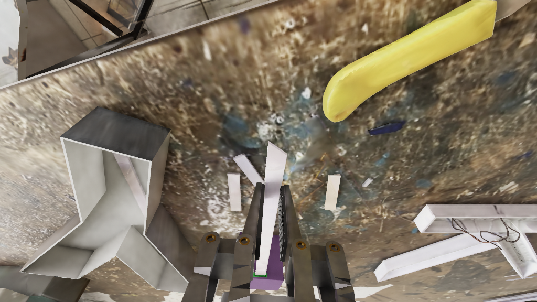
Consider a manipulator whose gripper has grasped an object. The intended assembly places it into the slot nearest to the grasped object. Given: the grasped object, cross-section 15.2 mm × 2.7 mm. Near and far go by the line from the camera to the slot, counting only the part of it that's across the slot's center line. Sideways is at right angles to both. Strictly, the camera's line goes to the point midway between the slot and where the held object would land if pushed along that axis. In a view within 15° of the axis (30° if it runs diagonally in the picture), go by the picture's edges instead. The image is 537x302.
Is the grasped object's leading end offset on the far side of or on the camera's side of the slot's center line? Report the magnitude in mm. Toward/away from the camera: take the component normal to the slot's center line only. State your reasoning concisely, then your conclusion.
Leading end at x=260, y=274, slot at x=260, y=274
Gap along the axis ≈ 2.1 mm
Pushed straight in, it lands at x=260, y=274
Its miss has a component of 0.3 px away from the camera
Scale that way ≈ 0.7 px/mm
Offset = 0.3 / 0.7 = 0.4 mm
Answer: far side, 0.4 mm

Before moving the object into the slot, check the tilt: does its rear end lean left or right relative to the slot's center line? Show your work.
Leading end at x=260, y=274
50 mm back along its center line: x=262, y=259
If it were straight, that would be at x=266, y=259
The difference has a component of 3.5 px left
At about 0.76 px/mm, that's 3.5 / 0.76 = 4.6 mm
Its rear end leans asin(4.6 / 50) = 5° that way, so its leading end points right
Answer: left

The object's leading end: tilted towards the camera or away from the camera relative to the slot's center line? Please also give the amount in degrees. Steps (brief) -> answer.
If it were straight, the object would be seen about 22° from end-on
It's seen about 20° from end-on
Its rear end leans 22 - 20 = 2° towards the camera, so its leading end points away from the camera
Answer: away, 2 degrees

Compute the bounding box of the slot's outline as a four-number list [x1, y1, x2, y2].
[254, 272, 266, 277]

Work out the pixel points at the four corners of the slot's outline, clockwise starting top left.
x=254, y=272, x=266, y=273, x=266, y=277, x=254, y=276

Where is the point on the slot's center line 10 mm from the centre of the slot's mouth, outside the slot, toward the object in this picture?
x=261, y=272

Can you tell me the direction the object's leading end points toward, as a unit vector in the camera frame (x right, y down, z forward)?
[-0.08, 0.76, 0.65]

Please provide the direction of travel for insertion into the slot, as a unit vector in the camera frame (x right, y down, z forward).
[-0.18, 0.76, 0.63]
